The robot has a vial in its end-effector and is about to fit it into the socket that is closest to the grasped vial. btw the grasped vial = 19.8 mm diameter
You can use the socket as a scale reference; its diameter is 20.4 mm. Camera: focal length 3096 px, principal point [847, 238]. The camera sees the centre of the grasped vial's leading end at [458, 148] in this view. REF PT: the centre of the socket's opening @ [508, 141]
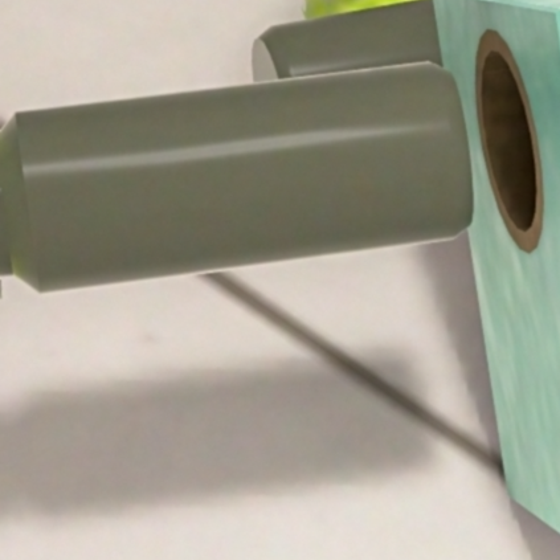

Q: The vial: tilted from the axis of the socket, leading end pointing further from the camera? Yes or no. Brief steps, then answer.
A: If it were straight, the vial would be seen about 77° from end-on
It's seen about 83° from end-on
Its rear end leans 83 - 77 = 6° further from the camera, so its leading end points nearer to the camera
Final answer: No
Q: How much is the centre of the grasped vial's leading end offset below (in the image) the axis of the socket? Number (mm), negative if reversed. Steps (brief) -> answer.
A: Leading end at [458, 148], socket at [508, 141]
Gap along the axis ≈ 5.8 mm
Pushed straight in, it lands at [508, 139]
Its miss has a component of 2.0 px toward the top of the picture
Scale that way ≈ 8.94 px/mm
Offset = 2.0 / 8.94 = 0.2 mm
Final answer: -0.2
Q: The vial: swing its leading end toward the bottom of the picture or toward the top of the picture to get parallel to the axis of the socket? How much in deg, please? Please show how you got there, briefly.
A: Leading end at [458, 148]
30 mm back along its center line: [186, 183]
If it were straight, that would be at [190, 195]
The difference has a component of 12.9 px toward the top of the picture
At about 9.23 px/mm, that's 12.9 / 9.23 = 1.4 mm
Its rear end leans asin(1.4 / 30) = 3° that way, so its leading end points toward the bottom of the picture
Final answer: Up, 3°
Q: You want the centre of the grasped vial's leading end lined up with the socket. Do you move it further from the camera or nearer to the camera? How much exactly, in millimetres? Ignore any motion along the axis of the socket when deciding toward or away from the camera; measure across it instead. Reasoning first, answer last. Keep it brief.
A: Leading end at [458, 148], socket at [508, 141]
Gap along the axis ≈ 5.8 mm
Pushed straight in, it lands at [508, 139]
Its miss has a component of 0.4 px nearer to the camera
Scale that way ≈ 2.21 px/mm
Offset = 0.4 / 2.21 = 0.2 mm
Final answer: Further, 0.2 mm
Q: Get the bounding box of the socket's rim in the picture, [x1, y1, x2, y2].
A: [481, 50, 536, 232]
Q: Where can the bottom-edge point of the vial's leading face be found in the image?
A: [470, 234]
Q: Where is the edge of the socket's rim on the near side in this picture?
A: [531, 137]
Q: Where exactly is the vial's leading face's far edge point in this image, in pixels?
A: [447, 150]
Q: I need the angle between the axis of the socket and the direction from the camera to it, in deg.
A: 76°
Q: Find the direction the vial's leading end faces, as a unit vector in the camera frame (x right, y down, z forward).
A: [0.96, -0.14, 0.25]
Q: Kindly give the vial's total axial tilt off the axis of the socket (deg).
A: 6°
